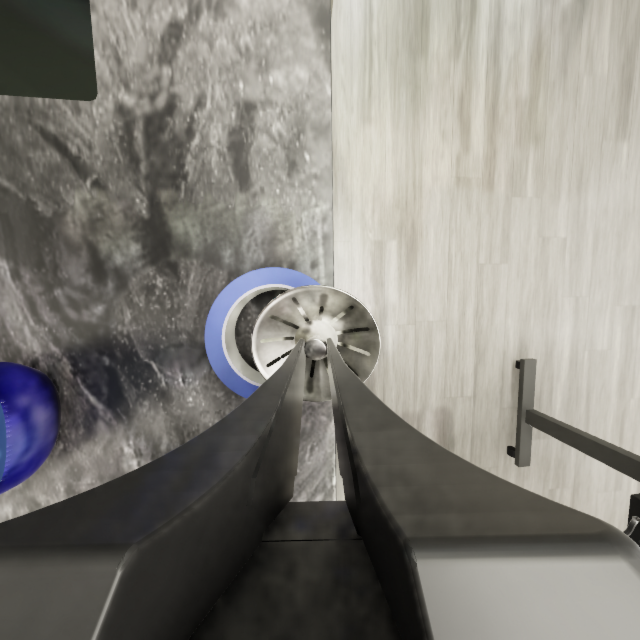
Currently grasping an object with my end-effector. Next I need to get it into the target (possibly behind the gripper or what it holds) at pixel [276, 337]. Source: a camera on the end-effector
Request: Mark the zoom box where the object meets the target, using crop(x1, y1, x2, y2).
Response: crop(180, 200, 490, 510)
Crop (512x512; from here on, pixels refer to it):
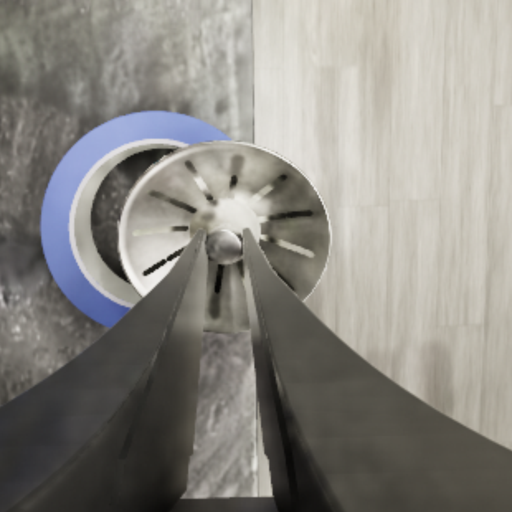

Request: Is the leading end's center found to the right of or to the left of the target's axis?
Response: right

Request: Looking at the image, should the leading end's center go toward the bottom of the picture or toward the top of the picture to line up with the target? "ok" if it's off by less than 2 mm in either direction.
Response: ok

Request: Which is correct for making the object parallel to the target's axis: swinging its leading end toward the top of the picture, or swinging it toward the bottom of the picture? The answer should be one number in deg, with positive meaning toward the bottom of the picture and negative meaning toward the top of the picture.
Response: 16

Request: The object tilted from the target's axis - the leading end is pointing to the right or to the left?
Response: right

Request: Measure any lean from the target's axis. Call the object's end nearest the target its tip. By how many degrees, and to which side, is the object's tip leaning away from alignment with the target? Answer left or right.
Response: 5 degrees, right
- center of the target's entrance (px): [158, 227]
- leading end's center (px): [224, 229]
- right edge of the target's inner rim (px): [241, 225]
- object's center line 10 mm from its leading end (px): [224, 240]
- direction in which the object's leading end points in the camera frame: [0.00, -0.35, 0.94]
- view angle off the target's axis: 11°
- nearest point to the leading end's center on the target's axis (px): [154, 232]
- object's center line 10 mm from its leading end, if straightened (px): [226, 233]
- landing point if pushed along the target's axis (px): [222, 224]
